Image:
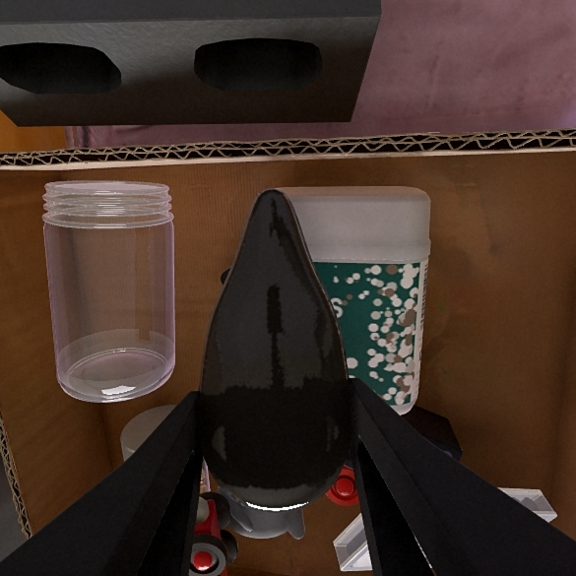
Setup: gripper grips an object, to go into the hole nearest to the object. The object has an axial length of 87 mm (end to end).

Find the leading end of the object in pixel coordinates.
(271, 188)
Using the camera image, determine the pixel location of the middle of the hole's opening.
(258, 66)
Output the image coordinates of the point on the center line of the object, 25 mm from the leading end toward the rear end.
(273, 277)
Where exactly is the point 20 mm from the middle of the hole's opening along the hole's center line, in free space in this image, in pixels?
(257, 121)
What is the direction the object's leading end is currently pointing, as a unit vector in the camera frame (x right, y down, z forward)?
[-0.01, -1.00, 0.07]
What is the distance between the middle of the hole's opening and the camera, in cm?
14.5 cm
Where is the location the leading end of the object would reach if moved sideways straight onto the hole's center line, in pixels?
(256, 193)
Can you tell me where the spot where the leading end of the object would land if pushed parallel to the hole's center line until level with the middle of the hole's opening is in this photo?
(272, 59)
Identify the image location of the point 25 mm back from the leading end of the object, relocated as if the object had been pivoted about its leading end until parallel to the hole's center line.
(271, 274)
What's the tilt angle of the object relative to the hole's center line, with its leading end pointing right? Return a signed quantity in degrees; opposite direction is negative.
-1.0
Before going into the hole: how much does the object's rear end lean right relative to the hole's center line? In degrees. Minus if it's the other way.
1.0
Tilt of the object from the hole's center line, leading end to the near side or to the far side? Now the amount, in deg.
Near side, 11.5°
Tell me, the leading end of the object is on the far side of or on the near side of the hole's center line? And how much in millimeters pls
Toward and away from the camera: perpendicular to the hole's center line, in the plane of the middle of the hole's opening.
Near side, 3.1 mm
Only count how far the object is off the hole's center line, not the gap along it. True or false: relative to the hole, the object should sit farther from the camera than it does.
True
